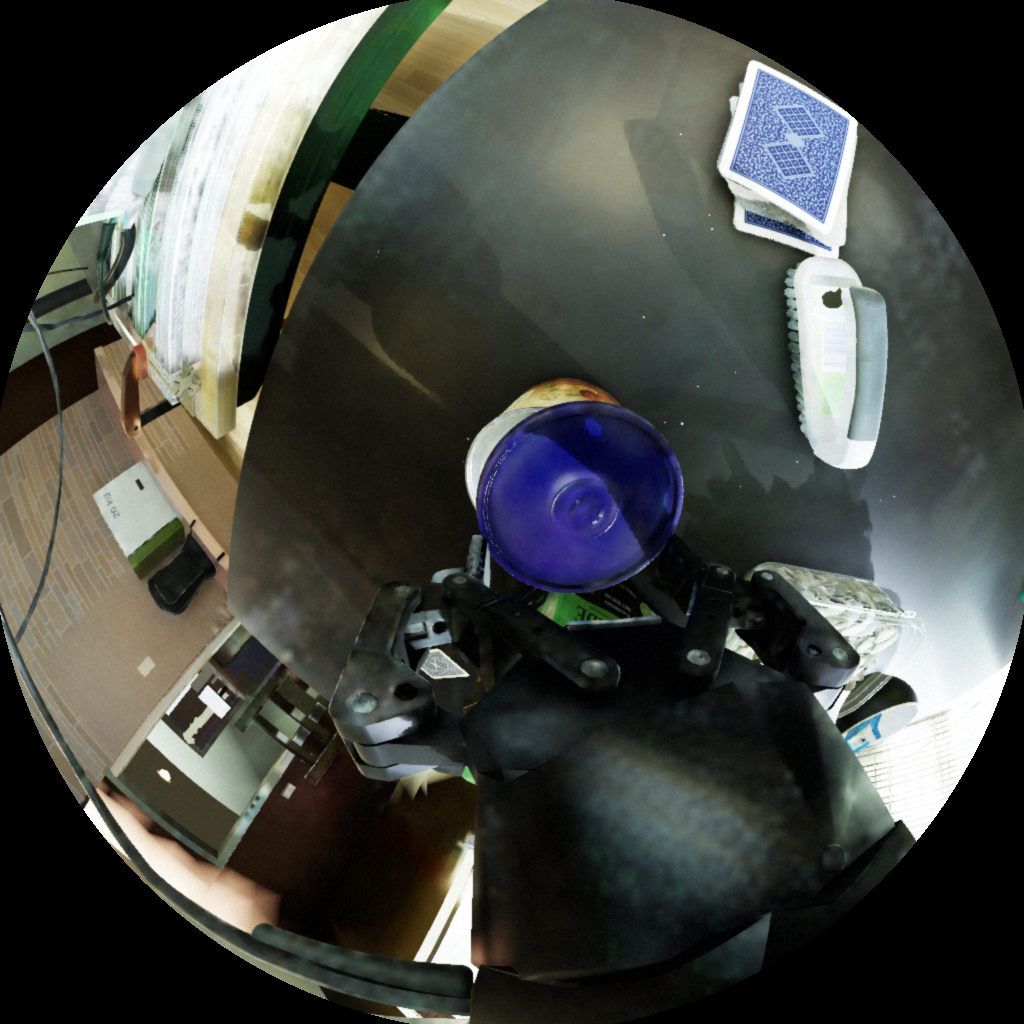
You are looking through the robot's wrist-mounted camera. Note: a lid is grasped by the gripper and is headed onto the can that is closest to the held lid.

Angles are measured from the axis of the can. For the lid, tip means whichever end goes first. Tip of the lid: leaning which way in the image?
Left

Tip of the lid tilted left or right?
Left

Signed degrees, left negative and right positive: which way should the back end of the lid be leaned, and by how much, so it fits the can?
-17°

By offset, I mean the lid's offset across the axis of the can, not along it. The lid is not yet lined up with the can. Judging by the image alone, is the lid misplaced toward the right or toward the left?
Toward the right

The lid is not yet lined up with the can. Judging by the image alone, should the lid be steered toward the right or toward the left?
Toward the left

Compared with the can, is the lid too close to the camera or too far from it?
Too close

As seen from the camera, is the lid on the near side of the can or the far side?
near

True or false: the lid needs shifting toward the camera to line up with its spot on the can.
False

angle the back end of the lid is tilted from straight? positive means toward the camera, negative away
+12°

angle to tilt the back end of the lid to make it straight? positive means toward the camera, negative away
-12°

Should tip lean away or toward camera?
toward
